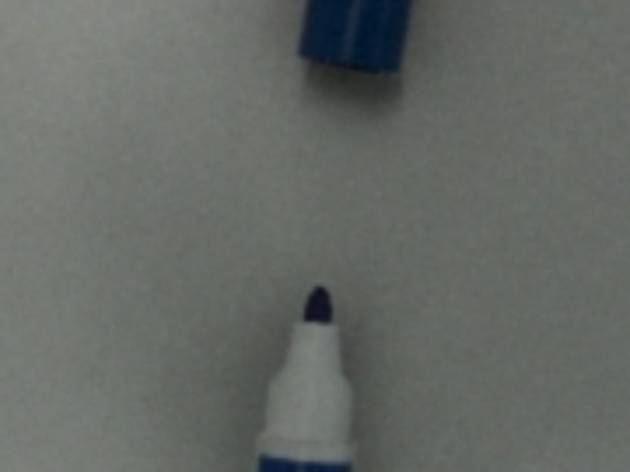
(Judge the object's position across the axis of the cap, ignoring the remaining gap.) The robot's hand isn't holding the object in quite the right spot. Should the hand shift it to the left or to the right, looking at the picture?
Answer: It should shift it to the left.
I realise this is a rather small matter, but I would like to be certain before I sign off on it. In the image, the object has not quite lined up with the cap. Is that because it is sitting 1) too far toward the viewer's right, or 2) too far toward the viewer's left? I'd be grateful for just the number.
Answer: 1
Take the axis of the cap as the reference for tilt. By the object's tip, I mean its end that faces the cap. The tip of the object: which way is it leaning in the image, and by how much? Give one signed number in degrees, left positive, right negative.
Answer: 5°
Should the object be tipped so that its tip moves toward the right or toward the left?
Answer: Its tip should move toward the right.
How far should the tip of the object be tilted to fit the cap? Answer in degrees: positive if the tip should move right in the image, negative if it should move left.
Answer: +5°
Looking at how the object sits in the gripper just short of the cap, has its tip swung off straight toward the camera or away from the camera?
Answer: Its tip has swung 14° away from the camera.
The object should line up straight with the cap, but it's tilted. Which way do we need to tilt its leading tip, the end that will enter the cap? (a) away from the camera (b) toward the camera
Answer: b
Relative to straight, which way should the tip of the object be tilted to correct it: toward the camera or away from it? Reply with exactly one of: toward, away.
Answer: toward
